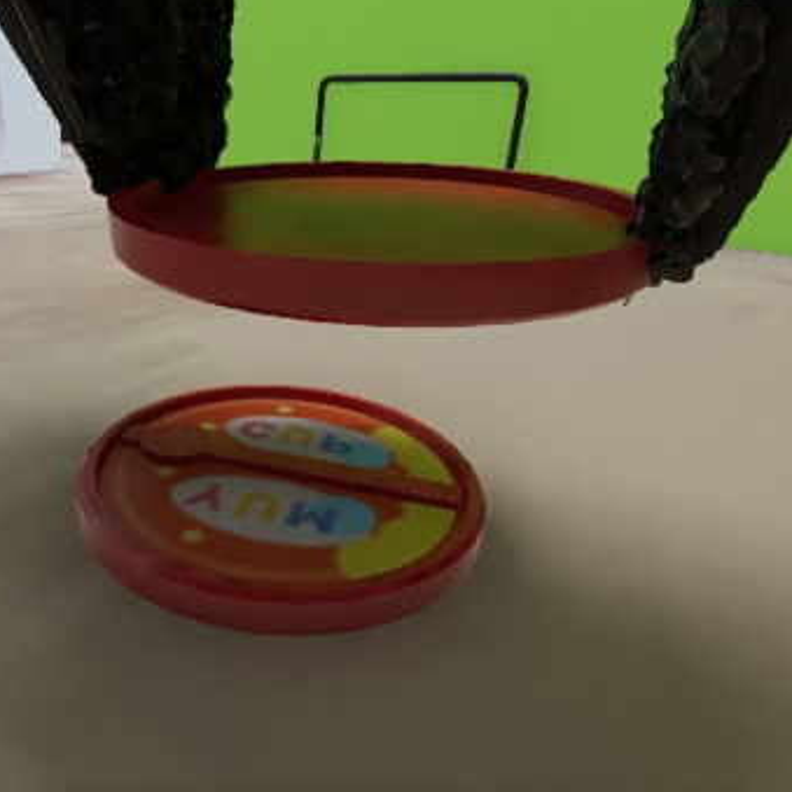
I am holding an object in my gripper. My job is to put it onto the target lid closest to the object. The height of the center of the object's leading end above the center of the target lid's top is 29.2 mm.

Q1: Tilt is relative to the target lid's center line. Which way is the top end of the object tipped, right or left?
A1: It's tipped left.
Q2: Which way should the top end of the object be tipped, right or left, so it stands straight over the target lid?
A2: It should be tipped right.
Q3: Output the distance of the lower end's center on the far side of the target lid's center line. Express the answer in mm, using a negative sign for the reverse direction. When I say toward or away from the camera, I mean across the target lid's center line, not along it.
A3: -6.1
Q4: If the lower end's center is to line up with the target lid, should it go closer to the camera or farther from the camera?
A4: farther
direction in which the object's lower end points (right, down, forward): [0.00, 0.90, 0.43]
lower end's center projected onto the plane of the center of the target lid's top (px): (342, 490)
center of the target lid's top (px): (282, 458)
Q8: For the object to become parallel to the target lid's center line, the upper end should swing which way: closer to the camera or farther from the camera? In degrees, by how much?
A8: farther, 4°
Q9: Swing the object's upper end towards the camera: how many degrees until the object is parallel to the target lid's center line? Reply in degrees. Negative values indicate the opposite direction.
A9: -4
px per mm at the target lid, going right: 7.9
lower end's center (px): (370, 238)
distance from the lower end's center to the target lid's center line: 9.8 mm
